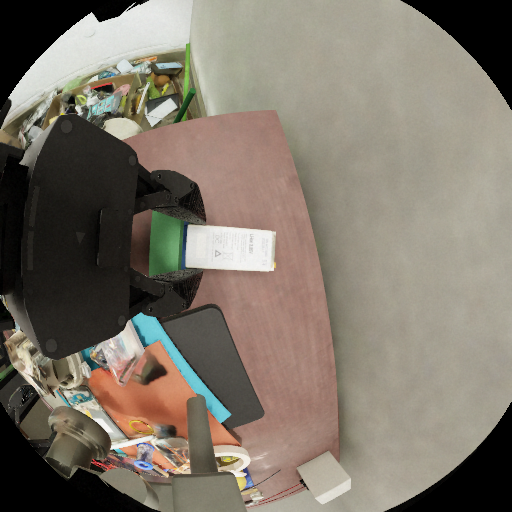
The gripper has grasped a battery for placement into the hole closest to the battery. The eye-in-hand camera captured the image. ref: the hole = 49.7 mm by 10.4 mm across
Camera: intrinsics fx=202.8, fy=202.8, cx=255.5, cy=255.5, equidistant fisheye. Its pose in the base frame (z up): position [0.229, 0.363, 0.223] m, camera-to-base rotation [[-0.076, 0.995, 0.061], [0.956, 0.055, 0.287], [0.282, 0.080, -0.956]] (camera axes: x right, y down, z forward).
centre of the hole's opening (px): (184, 248)
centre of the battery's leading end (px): (186, 245)
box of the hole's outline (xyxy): [181, 224, 188, 272]
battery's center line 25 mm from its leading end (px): (210, 247)
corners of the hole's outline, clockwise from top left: (184, 224), (188, 225), (185, 271), (181, 272)
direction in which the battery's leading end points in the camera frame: [-0.97, -0.06, -0.25]
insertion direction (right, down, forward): [-0.99, -0.08, 0.08]
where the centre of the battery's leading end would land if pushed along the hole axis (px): (181, 245)
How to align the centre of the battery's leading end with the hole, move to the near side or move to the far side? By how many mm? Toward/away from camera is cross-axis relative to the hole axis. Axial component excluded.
Unclear from this view: probably between 3.0 mm to the far side and 14.0 mm to the far side. I'd look again from closer, or from another side.
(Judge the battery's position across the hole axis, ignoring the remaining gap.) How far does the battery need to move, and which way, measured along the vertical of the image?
2.9 mm toward the bottom
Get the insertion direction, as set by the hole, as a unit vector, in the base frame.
[0.00, -0.93, -0.37]
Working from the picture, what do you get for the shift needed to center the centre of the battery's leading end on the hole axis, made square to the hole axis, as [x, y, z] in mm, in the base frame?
[3.2, 2.6, -6.7]
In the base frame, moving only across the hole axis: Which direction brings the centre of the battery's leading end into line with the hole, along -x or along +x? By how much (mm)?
+x, 3.2 mm
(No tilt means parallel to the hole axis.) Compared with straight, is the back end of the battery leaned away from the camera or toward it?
Away from the camera
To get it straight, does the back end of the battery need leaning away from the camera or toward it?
Toward the camera
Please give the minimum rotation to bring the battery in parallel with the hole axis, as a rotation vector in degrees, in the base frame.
[19, 0, 0]
